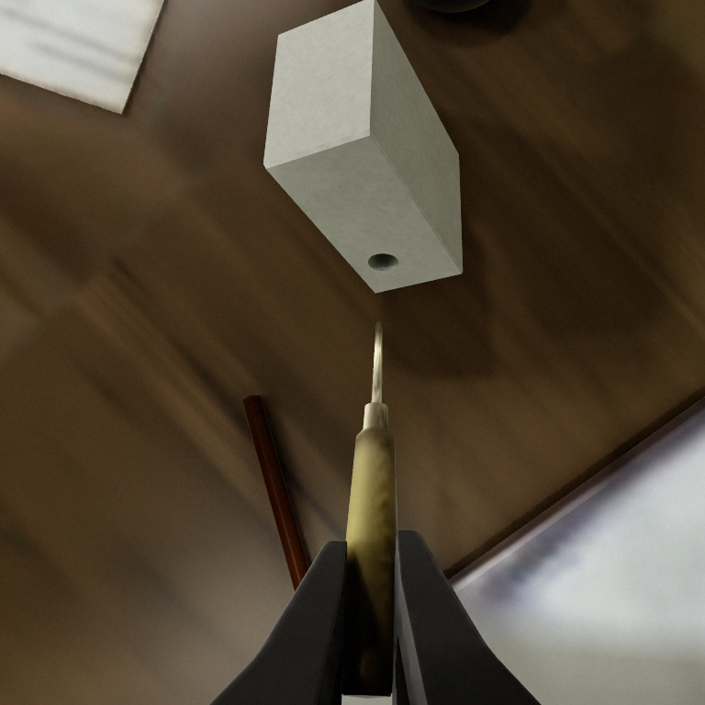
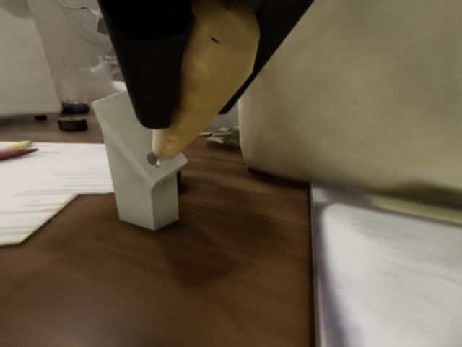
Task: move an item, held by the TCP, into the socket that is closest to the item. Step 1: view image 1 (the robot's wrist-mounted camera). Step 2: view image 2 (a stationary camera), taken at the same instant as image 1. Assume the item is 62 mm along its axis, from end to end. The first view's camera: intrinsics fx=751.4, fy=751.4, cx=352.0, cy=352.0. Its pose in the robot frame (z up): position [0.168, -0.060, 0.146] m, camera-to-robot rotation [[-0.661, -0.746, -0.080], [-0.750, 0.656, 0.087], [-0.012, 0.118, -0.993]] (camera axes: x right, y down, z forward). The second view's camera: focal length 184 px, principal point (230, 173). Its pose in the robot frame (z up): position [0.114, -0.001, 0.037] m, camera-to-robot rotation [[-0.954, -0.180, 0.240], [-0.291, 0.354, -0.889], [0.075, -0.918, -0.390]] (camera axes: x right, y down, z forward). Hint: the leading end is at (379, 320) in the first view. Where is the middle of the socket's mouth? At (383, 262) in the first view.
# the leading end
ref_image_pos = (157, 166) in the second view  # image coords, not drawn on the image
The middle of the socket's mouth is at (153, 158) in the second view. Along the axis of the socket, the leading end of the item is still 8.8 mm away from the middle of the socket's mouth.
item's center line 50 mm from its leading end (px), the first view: (370, 612)
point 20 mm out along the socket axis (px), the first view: (381, 363)
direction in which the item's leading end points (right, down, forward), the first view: [0.04, -0.90, 0.43]
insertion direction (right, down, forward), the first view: [0.04, -0.89, 0.45]
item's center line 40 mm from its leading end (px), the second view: (178, 121)
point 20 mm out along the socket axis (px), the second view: (159, 142)
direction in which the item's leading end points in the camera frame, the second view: [-0.45, 0.18, 0.88]
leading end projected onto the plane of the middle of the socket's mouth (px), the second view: (155, 171)
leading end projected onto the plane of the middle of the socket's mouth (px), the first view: (380, 279)

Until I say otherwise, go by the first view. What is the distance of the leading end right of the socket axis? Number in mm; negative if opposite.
-0.5

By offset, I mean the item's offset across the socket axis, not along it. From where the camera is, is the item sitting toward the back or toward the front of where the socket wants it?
back

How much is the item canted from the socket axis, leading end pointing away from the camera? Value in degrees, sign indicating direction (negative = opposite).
-1

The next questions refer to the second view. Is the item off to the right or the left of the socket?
It's off to the right.

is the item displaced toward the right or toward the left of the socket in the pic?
toward the right

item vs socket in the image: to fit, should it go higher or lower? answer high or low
high

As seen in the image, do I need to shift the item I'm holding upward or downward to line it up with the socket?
upward
